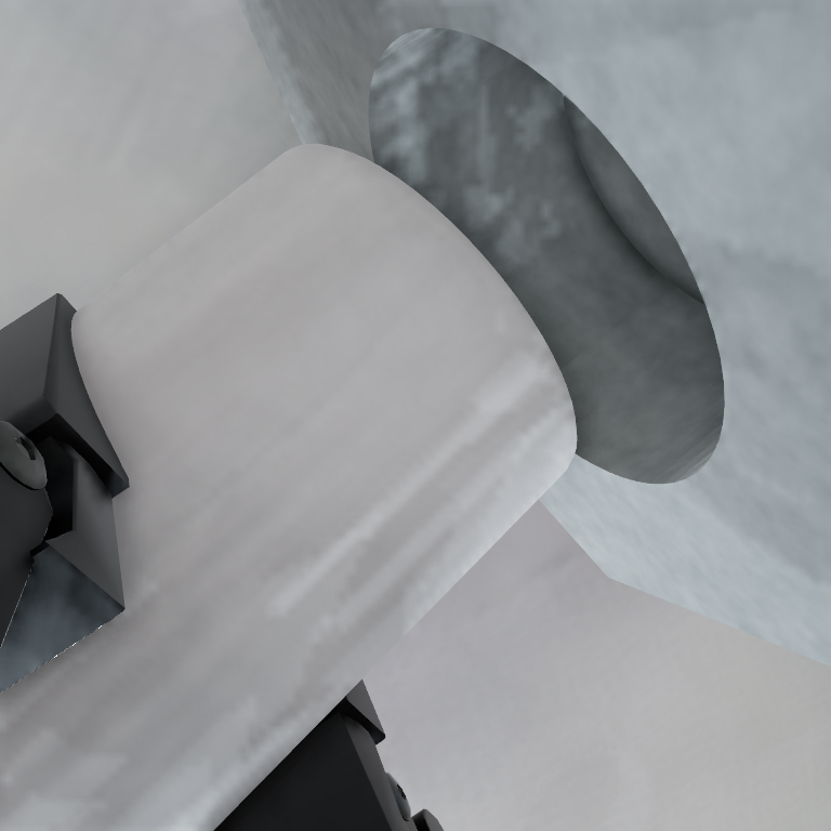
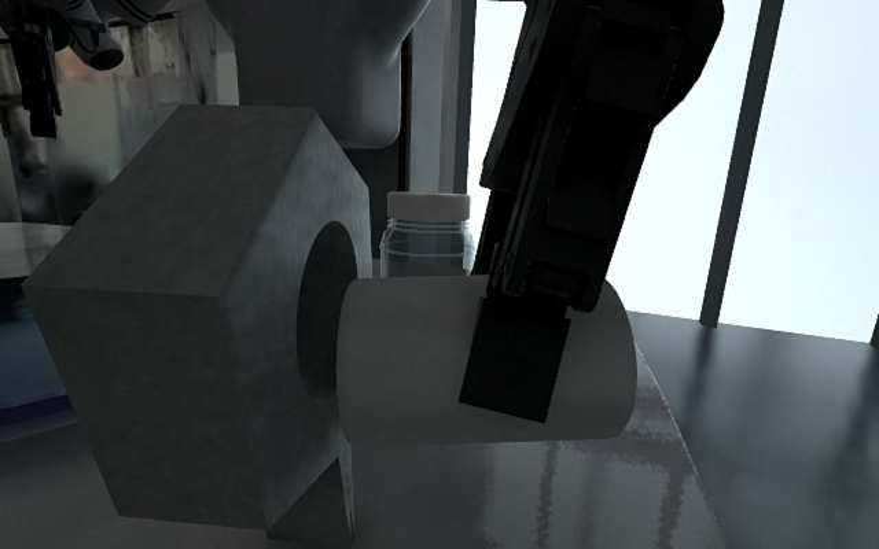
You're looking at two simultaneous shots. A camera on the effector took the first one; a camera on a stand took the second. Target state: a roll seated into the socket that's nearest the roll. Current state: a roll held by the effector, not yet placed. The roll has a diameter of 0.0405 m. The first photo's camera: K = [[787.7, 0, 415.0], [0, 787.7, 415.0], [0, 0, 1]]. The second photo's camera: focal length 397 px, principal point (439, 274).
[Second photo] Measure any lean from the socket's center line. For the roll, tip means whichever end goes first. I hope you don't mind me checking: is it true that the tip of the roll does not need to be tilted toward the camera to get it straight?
Yes
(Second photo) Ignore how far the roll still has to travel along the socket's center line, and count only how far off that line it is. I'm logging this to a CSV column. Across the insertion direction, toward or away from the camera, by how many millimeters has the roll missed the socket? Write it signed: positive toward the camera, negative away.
-6.4
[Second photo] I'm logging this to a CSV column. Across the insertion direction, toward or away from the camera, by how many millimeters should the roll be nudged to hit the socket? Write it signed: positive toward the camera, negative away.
6.4
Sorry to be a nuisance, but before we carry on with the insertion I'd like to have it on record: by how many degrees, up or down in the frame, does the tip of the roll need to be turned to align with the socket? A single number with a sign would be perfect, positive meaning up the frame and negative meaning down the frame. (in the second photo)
+5°
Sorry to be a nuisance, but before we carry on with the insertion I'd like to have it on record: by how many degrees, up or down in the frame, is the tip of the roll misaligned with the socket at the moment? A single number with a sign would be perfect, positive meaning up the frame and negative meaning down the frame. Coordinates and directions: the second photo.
-5°
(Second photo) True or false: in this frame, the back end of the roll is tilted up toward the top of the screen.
True
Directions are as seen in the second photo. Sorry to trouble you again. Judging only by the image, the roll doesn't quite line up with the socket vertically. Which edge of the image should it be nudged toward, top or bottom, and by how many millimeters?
Top, 11.6 mm
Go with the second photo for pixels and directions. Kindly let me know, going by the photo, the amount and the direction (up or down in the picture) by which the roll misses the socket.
Down, 11.6 mm
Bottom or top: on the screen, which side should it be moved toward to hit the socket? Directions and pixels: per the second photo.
top
